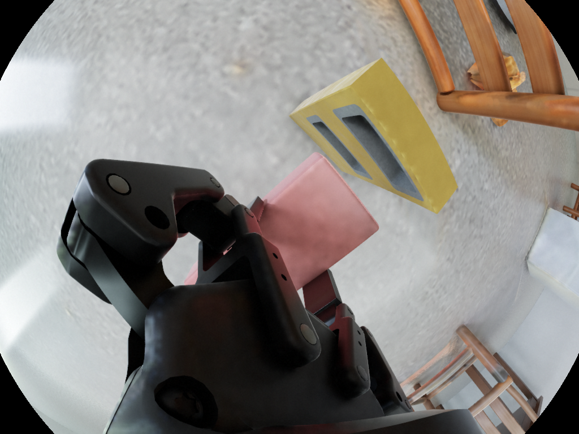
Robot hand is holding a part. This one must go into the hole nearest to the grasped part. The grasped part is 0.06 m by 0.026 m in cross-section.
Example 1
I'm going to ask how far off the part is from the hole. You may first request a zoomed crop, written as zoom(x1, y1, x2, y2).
zoom(190, 0, 470, 280)
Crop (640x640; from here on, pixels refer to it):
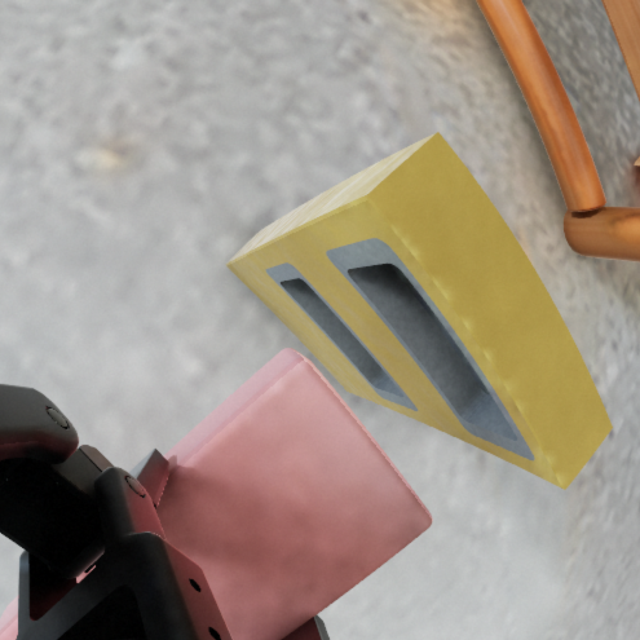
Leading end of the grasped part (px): (366, 431)
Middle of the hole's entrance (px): (436, 354)
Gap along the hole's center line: 31 mm
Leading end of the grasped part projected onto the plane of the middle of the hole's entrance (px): (438, 354)
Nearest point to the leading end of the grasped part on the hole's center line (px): (364, 431)
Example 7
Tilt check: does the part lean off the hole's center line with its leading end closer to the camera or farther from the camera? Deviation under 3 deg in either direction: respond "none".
Closer
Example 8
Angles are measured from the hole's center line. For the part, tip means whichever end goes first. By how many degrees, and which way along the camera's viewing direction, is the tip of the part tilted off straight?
5° toward the camera
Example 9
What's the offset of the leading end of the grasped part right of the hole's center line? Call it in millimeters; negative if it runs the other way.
0
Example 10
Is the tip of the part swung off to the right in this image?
Yes.
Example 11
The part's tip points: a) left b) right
b
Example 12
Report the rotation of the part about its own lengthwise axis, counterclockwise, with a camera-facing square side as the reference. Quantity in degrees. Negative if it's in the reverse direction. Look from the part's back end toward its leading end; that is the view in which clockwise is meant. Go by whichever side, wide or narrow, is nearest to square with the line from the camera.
-23
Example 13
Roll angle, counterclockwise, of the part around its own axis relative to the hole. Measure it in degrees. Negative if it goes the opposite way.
4
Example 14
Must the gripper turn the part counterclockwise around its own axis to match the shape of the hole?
No
